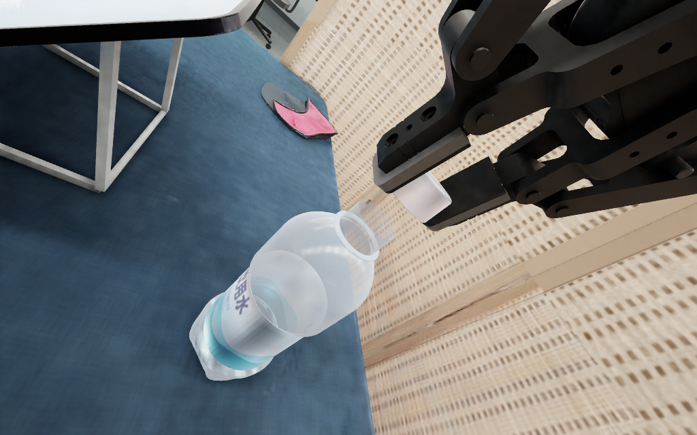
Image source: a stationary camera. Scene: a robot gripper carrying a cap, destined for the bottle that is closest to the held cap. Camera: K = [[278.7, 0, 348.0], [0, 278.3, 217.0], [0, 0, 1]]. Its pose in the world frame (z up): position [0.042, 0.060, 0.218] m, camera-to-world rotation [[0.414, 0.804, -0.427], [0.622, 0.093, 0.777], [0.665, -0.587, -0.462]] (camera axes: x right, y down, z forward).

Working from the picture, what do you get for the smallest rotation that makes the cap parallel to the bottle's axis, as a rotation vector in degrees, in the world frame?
[5, 2, 0]

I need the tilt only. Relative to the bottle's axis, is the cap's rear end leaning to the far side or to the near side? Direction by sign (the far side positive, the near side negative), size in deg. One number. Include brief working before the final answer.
If it were straight, the cap would be seen about 74° from end-on
It's seen about 79° from end-on
Its rear end leans 79 - 74 = 5° to the far side, so its leading end points to the near side
Answer: 5

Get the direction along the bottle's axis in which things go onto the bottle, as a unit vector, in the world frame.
[0.00, 0.00, -1.00]

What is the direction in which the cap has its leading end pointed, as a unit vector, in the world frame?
[0.03, -0.09, -1.00]

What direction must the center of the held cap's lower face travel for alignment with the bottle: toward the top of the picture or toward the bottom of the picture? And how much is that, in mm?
Up, 0.2 mm
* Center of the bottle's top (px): [358, 234]
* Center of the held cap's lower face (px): [404, 197]
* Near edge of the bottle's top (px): [345, 244]
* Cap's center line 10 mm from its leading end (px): [421, 182]
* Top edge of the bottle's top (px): [339, 211]
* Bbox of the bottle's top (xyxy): [334, 210, 379, 260]
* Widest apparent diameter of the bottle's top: 60 px
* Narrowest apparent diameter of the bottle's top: 28 px
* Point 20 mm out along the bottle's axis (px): [386, 211]

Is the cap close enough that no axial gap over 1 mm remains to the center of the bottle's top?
No
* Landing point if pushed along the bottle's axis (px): [357, 235]
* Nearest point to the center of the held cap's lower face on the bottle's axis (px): [404, 196]
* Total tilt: 5°
